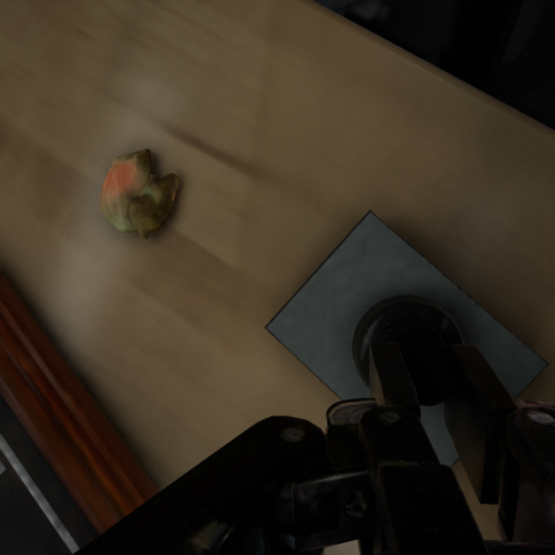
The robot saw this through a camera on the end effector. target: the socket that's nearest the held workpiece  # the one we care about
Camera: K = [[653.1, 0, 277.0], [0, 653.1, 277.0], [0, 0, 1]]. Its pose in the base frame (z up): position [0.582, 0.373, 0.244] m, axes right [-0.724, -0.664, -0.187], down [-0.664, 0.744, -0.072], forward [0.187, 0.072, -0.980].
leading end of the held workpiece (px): [405, 347]
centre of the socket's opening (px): [408, 351]
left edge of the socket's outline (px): [353, 350]
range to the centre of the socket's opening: 19.9 cm
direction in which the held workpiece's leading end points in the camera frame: [0.03, -0.13, 0.99]
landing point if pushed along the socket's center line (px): [405, 346]
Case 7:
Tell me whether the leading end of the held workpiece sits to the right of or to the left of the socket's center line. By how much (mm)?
left, 1.0 mm
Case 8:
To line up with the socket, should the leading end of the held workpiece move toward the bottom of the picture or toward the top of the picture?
down
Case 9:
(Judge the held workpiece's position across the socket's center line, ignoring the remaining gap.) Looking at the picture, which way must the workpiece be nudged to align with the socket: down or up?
Down
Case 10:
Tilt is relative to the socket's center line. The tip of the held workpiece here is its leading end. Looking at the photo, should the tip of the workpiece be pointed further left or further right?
It should be pointed further right.
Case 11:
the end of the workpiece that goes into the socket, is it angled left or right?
left
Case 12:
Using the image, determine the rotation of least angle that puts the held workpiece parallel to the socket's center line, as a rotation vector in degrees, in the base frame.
[3, 14, 0]
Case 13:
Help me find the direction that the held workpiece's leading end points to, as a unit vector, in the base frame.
[0.25, -0.05, -0.97]
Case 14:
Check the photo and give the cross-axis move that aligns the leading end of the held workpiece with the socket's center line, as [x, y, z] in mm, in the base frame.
[-1.6, 0.4, 0.0]
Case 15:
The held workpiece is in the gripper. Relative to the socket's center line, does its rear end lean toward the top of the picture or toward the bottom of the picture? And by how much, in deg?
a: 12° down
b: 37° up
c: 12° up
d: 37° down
a
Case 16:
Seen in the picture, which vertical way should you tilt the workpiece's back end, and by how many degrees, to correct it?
Up, 12°
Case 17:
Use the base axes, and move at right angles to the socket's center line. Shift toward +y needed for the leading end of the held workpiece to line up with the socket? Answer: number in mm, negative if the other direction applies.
0.4
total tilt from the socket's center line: 15°
